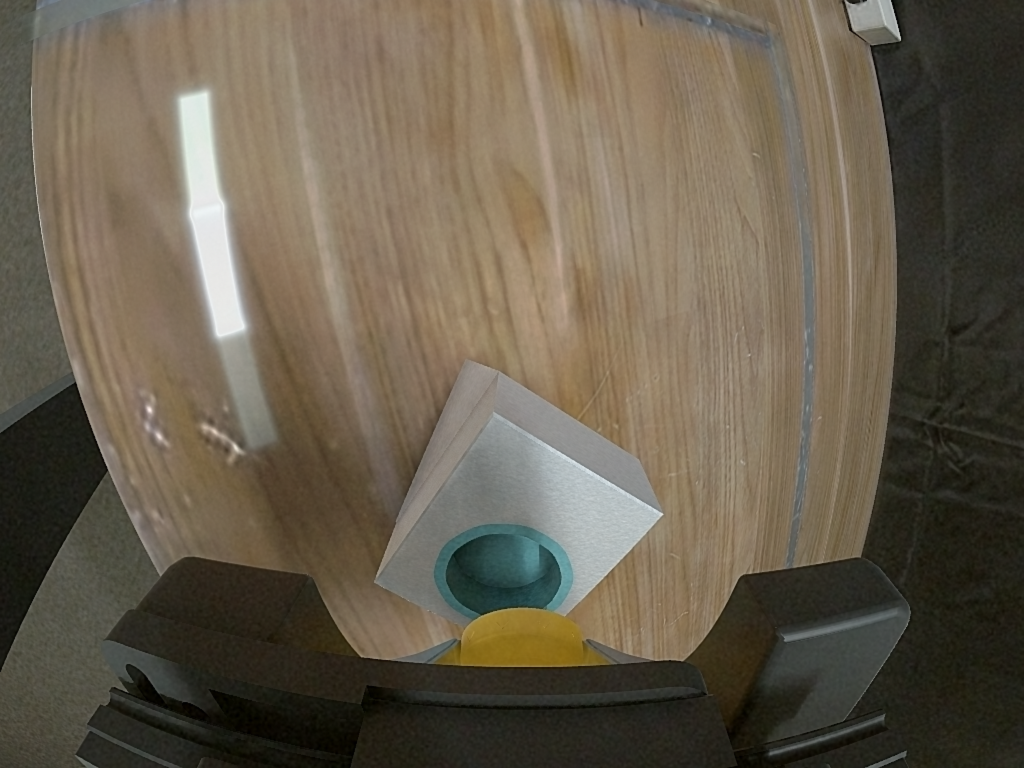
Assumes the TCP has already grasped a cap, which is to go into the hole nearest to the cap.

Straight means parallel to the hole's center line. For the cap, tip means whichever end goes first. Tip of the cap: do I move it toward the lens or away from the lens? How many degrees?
Away from the lens, 6.8°
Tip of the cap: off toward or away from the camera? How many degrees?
Toward, 6.8°
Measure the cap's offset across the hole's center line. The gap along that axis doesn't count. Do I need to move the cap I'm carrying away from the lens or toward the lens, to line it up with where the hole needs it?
I need to move it toward the lens.
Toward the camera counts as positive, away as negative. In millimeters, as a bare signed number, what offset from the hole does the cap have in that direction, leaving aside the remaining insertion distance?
-7
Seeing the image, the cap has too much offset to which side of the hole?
The right
